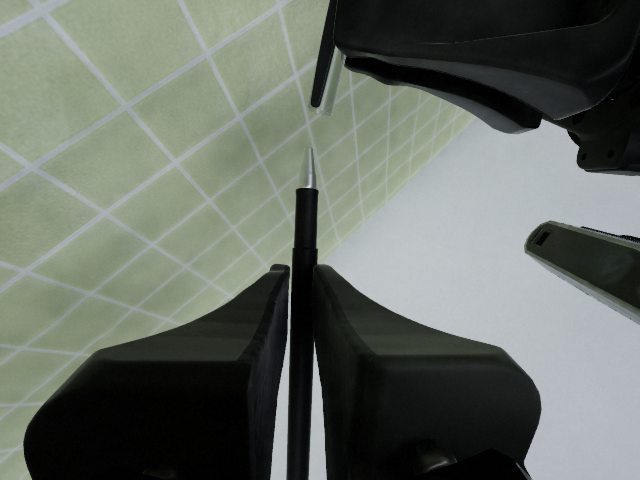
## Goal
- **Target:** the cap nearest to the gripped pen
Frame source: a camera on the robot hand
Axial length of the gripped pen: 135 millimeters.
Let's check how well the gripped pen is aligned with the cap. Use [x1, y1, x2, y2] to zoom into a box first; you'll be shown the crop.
[230, 80, 410, 260]
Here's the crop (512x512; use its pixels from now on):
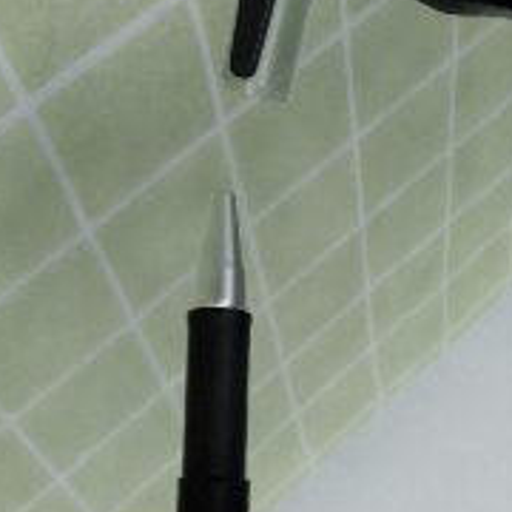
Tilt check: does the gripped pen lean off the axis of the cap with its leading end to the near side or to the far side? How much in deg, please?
16° to the far side
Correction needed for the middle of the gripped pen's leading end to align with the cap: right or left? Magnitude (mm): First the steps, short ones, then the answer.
Leading end at (223, 194), cap at (254, 91)
Gap along the axis ≈ 13.2 mm
Pushed straight in, it lands at (247, 86)
Its miss has a component of 8.1 px left
Scale that way ≈ 7.96 px/mm
Offset = 8.1 / 7.96 = 1.0 mm
Answer: 1.0 mm right
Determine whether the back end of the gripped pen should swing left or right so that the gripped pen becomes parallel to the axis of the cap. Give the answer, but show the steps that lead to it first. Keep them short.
Leading end at (223, 194)
30 mm back along its center line: (215, 426)
If it were straight, that would be at (174, 415)
The difference has a component of 40.8 px right
At about 7.51 px/mm, that's 40.8 / 7.51 = 5.4 mm
Its back end leans asin(5.4 / 30) = 10° that way, so its leading end points left
Answer: left
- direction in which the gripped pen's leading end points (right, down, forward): [0.03, -1.00, 0.01]
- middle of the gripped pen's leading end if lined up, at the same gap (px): (230, 196)
